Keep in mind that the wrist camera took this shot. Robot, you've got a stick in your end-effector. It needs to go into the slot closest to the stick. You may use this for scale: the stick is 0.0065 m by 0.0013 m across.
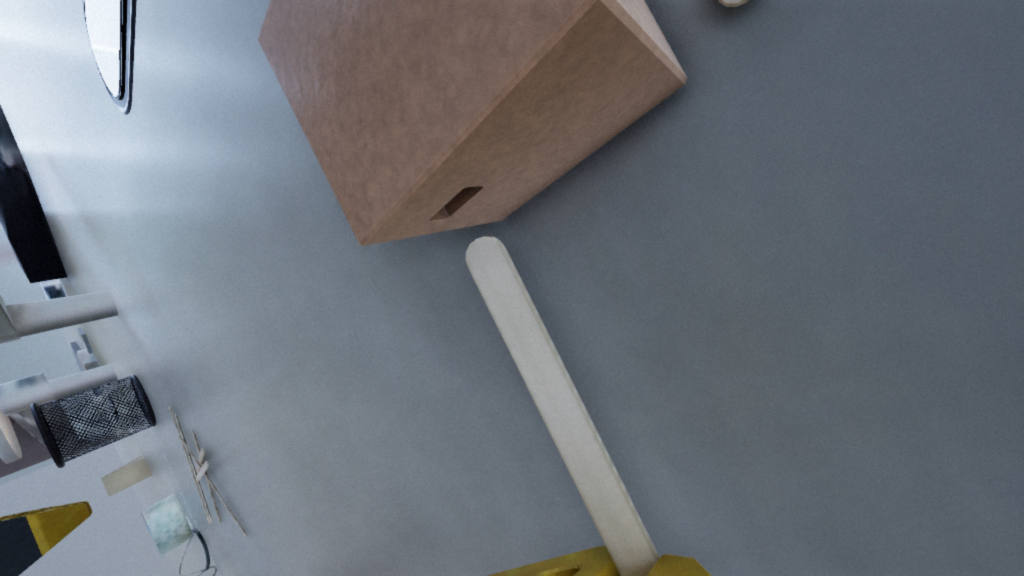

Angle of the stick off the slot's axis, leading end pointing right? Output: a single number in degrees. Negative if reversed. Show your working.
Leading end at [477, 239]
50 mm back along its center line: [631, 548]
If it were straight, that would be at [637, 550]
The difference has a component of 4.4 px left
At about 7.01 px/mm, that's 4.4 / 7.01 = 0.6 mm
Its rear end leans asin(0.6 / 50) = 1° that way, so its leading end points right
Final answer: 1
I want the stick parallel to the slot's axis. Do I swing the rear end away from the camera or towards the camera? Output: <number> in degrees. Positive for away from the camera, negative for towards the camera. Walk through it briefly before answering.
If it were straight, the stick would be seen about 78° from end-on
It's seen about 79° from end-on
Its rear end leans 79 - 78 = 1° away from the camera, so its leading end points towards the camera
Final answer: -1
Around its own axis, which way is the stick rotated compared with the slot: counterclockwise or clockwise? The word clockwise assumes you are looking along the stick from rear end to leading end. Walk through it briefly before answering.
Across its leading end, its midline runs from [462, 247] to [492, 229]
Matched to the slot, that would run from [465, 247] to [489, 230]
So it's rolled about 16° clockwise
Final answer: Clockwise
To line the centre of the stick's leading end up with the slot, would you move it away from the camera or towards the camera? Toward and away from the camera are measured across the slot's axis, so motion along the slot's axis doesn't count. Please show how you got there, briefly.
Leading end at [477, 239], slot at [455, 204]
Gap along the axis ≈ 7.3 mm
Pushed straight in, it lands at [454, 195]
Its miss has a component of 7.7 px towards the camera
Scale that way ≈ 2.15 px/mm
Offset = 7.7 / 2.15 = 3.6 mm
Final answer: Away
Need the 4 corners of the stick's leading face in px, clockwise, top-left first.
[460, 248], [490, 229], [494, 229], [464, 247]
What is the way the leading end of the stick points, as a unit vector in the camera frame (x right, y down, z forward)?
[-0.45, -0.89, 0.02]
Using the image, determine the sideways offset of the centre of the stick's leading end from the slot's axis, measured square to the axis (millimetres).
3.6
